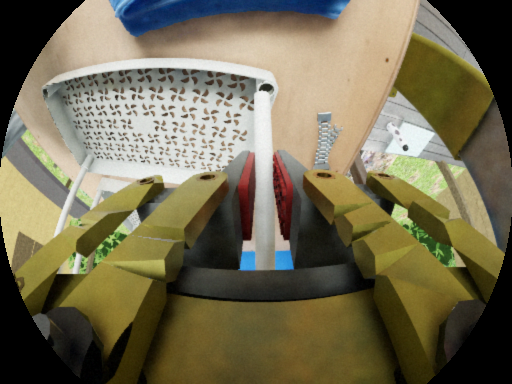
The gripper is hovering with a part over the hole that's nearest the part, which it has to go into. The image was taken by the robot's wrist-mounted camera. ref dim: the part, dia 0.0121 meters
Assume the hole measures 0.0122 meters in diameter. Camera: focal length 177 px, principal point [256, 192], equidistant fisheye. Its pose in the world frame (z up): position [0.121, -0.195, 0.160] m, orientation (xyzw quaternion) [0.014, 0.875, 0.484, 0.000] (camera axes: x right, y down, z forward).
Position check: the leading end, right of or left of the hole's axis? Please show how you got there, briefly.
Leading end at [261, 95], hole at [266, 90]
Gap along the axis ≈ 9.7 mm
Pushed straight in, it lands at [261, 90]
Its miss has a component of 5.2 px left
Scale that way ≈ 1.22 px/mm
Offset = 5.2 / 1.22 = 4.3 mm
So: left
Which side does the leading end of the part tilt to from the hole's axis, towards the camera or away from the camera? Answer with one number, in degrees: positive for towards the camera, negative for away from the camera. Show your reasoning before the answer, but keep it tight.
If it were straight, the part would be seen about 27° from end-on
It's seen about 49° from end-on
Its tail end leans 49 - 27 = 22° away from the camera, so its leading end points towards the camera
So: 22
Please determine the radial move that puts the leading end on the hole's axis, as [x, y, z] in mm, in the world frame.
[-4.2, -0.3, 0.0]
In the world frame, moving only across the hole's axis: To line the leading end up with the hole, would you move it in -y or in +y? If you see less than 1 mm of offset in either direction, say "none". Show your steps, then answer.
Move right ≈ 4.2 mm, along [-0.99, -0.10, 0.00]
Move away from the camera ≈ 0.2 mm, along [-0.10, 0.99, 0.00]
y: 4.2 × -0.1 + 0.2 × 0.99 = -0.2 mm
So: none
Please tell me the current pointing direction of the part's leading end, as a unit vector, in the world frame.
[-0.01, -0.38, -0.93]
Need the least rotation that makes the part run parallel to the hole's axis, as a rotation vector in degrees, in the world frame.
[22, -1, 0]
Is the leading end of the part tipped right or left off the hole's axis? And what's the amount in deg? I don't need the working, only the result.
3° right
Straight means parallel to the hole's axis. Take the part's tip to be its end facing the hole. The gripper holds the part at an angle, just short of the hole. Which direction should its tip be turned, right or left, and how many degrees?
Left, 3 degrees
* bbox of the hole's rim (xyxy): [259, 83, 273, 96]
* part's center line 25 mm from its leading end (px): [262, 121]
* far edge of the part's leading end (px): [262, 100]
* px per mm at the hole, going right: 1.2
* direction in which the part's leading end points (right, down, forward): [-0.01, -0.99, 0.17]
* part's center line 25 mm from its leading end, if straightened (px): [263, 111]
